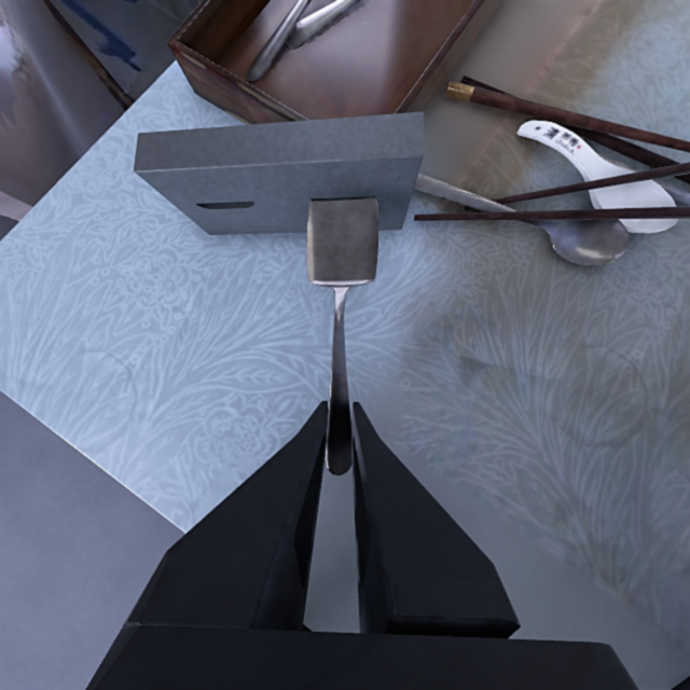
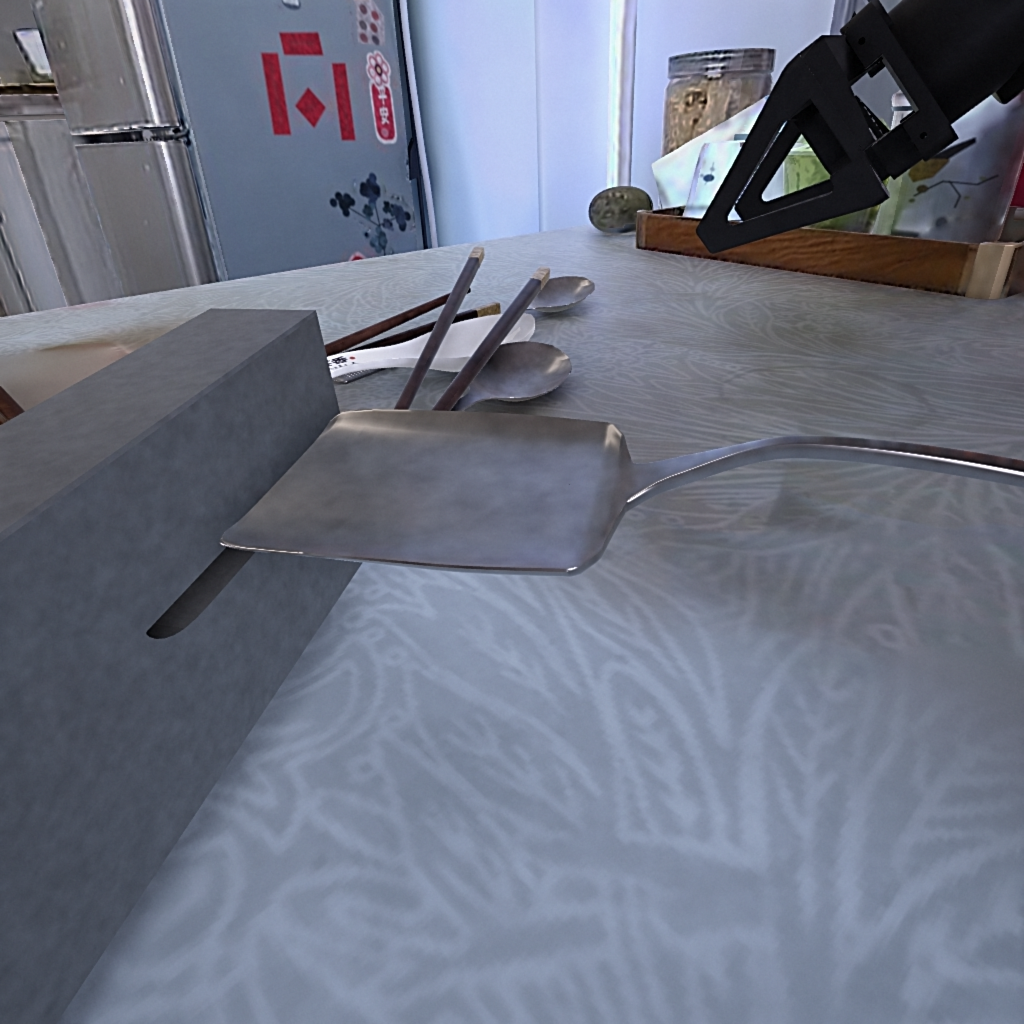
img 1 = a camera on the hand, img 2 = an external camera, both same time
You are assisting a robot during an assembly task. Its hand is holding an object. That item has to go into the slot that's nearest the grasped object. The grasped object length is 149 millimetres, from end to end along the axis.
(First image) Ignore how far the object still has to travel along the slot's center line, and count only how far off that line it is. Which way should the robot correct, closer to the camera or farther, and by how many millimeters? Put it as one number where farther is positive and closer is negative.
+16 mm

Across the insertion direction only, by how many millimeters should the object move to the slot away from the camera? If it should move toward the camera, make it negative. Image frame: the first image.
+16 mm
